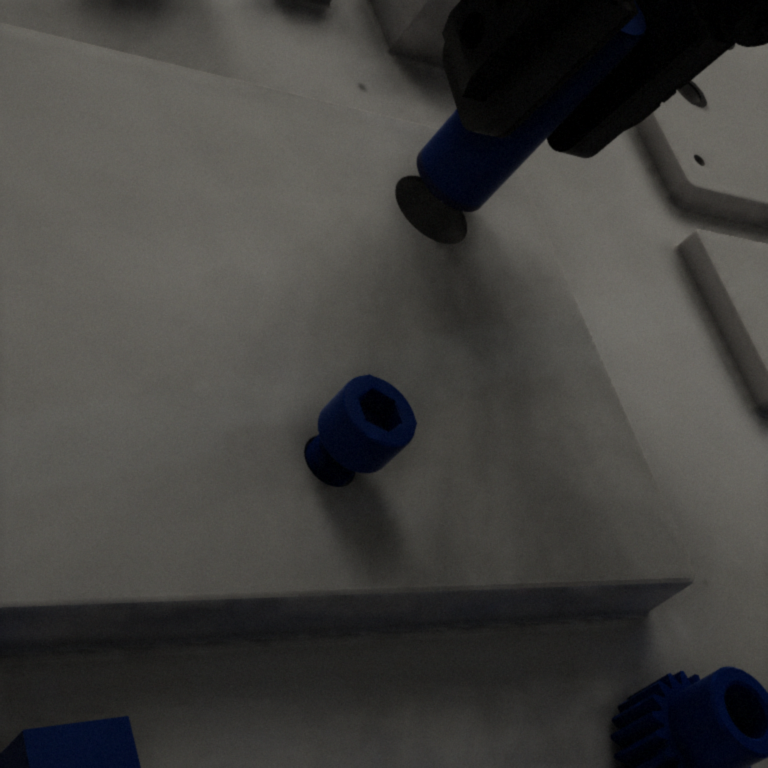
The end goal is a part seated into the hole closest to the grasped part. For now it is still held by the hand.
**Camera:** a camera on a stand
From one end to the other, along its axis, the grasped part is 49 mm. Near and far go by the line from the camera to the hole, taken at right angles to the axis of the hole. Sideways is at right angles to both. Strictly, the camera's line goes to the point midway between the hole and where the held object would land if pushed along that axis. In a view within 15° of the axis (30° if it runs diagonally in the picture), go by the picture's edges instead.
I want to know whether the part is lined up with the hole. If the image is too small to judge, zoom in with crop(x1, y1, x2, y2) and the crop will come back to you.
crop(360, 110, 540, 290)
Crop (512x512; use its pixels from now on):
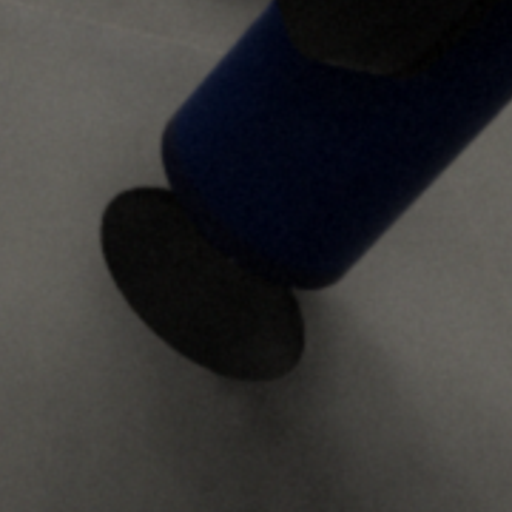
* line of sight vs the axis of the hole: 57 degrees
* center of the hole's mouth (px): [204, 282]
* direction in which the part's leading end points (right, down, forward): [-0.54, 0.53, 0.66]
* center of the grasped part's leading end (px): [254, 200]
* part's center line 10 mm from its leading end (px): [339, 107]
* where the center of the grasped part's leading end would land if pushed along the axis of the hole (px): [220, 238]
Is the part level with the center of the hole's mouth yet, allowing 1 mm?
no
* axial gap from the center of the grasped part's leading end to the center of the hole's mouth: 4.1 mm
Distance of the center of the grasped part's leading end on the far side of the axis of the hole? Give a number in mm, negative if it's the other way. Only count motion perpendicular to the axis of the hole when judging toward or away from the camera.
5.5
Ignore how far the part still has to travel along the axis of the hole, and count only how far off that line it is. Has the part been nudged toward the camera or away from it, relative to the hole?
Away from it
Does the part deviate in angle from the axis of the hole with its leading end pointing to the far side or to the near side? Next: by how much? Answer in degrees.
far side, 1 degree
